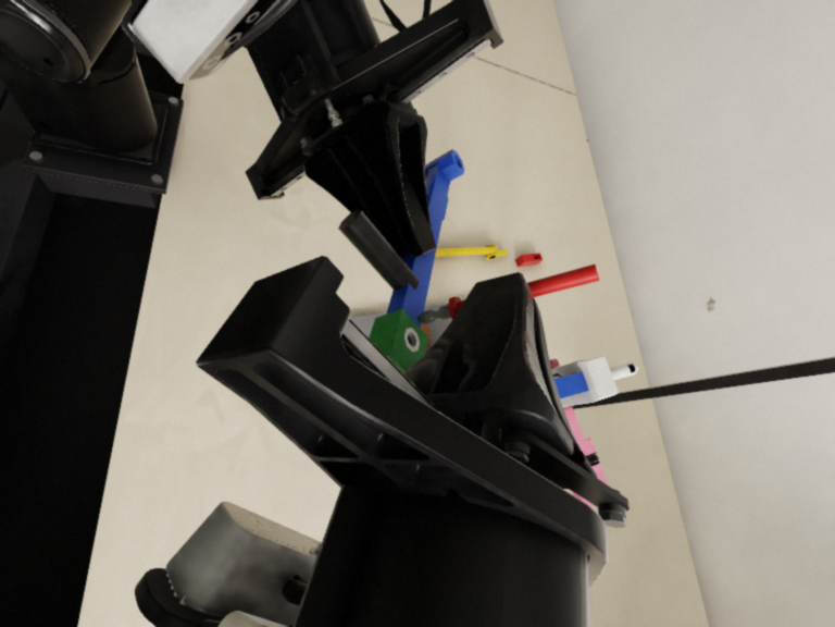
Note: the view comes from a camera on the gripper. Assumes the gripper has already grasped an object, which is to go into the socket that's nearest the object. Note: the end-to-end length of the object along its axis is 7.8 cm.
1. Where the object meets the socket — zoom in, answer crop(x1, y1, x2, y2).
crop(370, 270, 480, 380)
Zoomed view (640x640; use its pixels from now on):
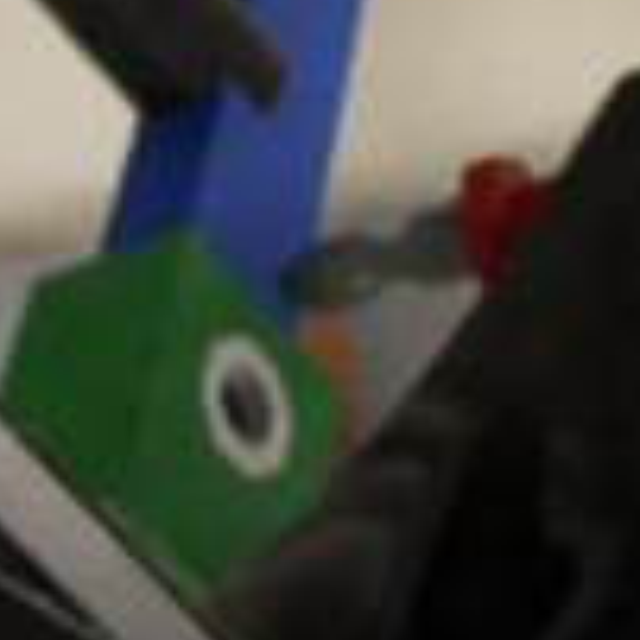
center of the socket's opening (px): (246, 406)
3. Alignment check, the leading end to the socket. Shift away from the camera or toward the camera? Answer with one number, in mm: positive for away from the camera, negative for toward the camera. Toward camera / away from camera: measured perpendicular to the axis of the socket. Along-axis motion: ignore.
-5.5
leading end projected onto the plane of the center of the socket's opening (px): (254, 298)
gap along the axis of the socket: 3.2 mm
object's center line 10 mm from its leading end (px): (394, 260)
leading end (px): (286, 288)
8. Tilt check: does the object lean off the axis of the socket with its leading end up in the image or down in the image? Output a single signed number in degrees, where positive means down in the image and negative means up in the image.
-1.9
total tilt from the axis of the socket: 2.8 deg
